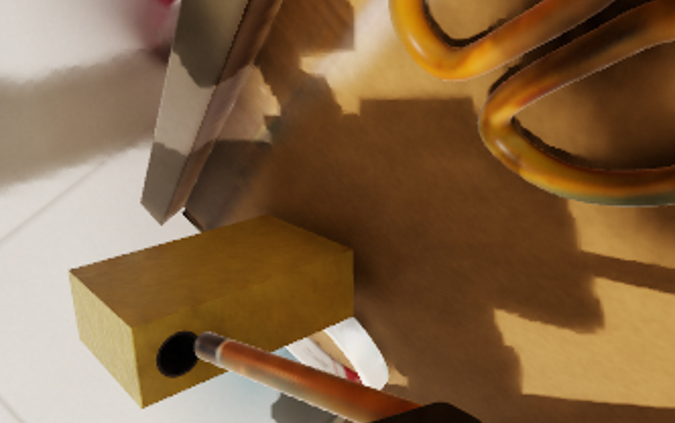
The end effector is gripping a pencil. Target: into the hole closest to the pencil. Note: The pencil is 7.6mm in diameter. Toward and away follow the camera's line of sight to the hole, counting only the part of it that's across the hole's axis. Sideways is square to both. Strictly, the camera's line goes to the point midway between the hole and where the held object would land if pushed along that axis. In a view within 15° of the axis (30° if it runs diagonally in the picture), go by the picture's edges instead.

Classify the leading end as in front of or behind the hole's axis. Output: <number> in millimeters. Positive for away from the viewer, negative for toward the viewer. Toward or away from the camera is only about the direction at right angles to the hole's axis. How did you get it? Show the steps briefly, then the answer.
Leading end at (202, 344), hole at (179, 354)
Gap along the axis ≈ 14.8 mm
Pushed straight in, it lands at (177, 324)
Its miss has a component of 20.6 px toward the viewer
Scale that way ≈ 2.69 px/mm
Offset = 20.6 / 2.69 = 7.7 mm
Answer: -7.7
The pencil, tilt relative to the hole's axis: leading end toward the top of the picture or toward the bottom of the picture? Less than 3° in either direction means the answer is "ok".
Down
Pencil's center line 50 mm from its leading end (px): (326, 390)
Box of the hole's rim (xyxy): [159, 334, 198, 374]
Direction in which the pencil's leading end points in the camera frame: [-0.66, -0.04, 0.75]
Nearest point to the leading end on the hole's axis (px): (204, 375)
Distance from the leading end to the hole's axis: 9.9 mm
